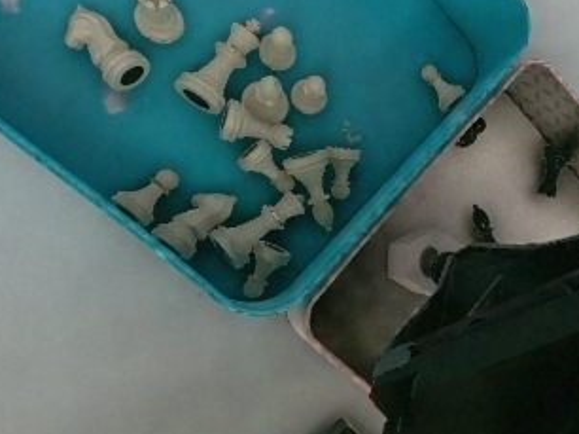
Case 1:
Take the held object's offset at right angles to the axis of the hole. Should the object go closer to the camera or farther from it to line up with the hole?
Farther

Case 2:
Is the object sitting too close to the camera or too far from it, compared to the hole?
Too close

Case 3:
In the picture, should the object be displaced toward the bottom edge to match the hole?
No

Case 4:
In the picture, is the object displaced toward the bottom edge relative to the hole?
Yes
